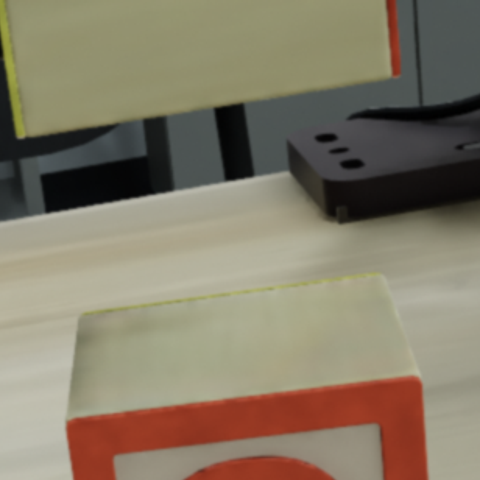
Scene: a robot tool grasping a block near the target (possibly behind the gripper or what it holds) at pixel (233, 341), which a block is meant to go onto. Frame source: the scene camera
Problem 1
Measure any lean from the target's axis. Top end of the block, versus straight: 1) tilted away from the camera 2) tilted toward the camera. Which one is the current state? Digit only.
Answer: 1
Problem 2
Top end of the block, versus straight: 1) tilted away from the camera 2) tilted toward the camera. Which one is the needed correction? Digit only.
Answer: 2
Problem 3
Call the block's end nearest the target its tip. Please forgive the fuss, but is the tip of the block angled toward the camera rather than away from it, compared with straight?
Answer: Yes
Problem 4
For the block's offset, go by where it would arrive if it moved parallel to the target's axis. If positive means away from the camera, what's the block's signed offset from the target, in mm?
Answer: +3.2 mm
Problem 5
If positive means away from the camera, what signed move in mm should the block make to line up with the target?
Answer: -3.2 mm
